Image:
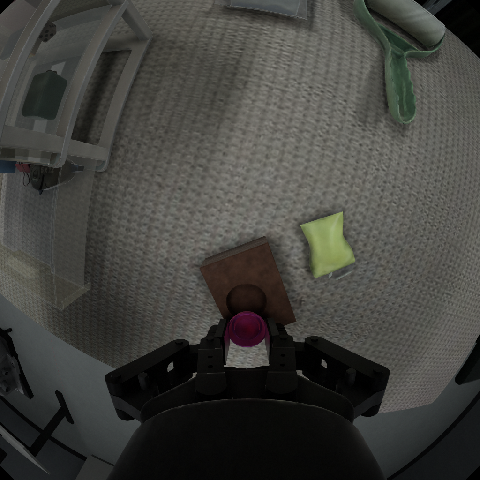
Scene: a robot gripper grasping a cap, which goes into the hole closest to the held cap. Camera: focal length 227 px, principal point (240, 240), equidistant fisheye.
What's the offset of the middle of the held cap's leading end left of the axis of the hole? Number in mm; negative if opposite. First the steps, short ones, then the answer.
Leading end at (246, 325), hole at (246, 302)
Gap along the axis ≈ 6.8 mm
Pushed straight in, it lands at (247, 320)
Its miss has a component of 1.0 px right
Scale that way ≈ 1.23 px/mm
Offset = 1.0 / 1.23 = 0.8 mm
So: -0.8

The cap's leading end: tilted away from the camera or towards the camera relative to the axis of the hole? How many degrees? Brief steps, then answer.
Leading end at (246, 325)
10 mm back along its center line: (247, 330)
If it were straight, that would be at (246, 332)
The difference has a component of 1.7 px towards the camera
At about 1.05 px/mm, that's 1.7 / 1.05 = 1.6 mm
Its back end leans asin(1.6 / 10) = 9° that way, so its leading end points away from the camera
So: 9 deg away

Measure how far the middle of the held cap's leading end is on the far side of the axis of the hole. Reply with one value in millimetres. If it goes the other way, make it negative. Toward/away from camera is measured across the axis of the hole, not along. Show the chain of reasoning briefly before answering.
Leading end at (246, 325), hole at (246, 302)
Gap along the axis ≈ 6.8 mm
Pushed straight in, it lands at (247, 320)
Its miss has a component of 18.6 px away from the camera
Scale that way ≈ 1.05 px/mm
Offset = 18.6 / 1.05 = 17.7 mm
So: 17.7

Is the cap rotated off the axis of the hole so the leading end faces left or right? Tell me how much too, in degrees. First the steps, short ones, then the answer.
Leading end at (246, 325)
10 mm back along its center line: (247, 330)
If it were straight, that would be at (246, 332)
The difference has a component of 0.1 px right
At about 1.31 px/mm, that's 0.1 / 1.31 = 0.1 mm
Its back end leans asin(0.1 / 10) = 1° that way, so its leading end points left
So: 1 deg left
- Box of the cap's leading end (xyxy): [231, 310, 262, 339]
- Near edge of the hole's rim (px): (246, 283)
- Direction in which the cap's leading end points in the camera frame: [0.03, -0.04, 1.00]
